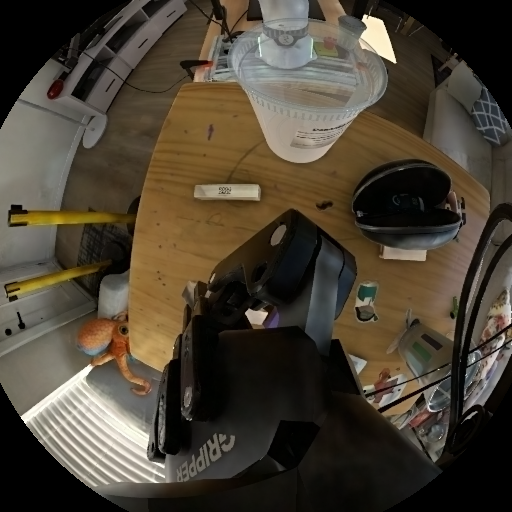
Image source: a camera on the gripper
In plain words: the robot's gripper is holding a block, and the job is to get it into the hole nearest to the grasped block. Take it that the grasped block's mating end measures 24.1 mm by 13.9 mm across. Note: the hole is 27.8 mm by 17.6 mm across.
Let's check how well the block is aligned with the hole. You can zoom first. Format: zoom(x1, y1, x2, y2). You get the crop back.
zoom(160, 260, 290, 390)
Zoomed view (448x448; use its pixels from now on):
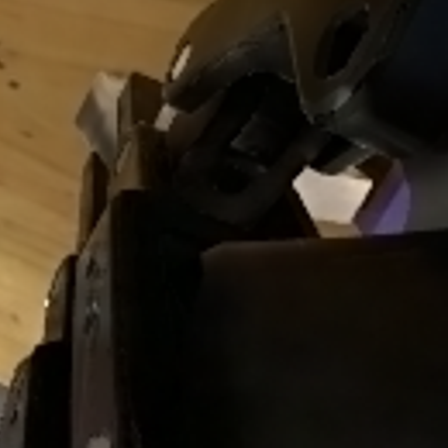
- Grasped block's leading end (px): (334, 180)
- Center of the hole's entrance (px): (358, 158)
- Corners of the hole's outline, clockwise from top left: (352, 109), (395, 160), (364, 211), (325, 156)
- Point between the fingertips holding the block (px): (151, 138)
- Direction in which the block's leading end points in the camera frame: [0.63, 0.35, 0.69]
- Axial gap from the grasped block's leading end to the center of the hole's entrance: 8.5 mm
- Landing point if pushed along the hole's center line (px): (358, 185)
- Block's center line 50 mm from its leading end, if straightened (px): (171, 142)

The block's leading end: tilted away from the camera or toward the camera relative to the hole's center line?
Away

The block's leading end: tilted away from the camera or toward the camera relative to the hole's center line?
Away

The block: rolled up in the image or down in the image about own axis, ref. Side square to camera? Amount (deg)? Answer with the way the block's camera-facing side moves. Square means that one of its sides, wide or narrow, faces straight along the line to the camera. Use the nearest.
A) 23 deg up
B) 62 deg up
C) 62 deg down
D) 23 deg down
D

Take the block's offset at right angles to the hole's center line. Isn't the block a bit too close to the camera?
Yes

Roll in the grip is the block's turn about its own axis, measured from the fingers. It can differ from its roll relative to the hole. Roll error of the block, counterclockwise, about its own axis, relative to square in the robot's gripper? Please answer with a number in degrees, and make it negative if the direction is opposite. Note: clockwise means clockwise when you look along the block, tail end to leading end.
2

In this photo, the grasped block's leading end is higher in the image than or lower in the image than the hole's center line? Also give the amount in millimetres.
Lower, 7.7 mm

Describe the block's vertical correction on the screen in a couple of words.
Move it up

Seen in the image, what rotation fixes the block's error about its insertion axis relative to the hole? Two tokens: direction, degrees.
clockwise 7

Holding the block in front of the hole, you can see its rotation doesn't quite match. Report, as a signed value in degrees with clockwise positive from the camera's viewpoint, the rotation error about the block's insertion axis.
-7 degrees
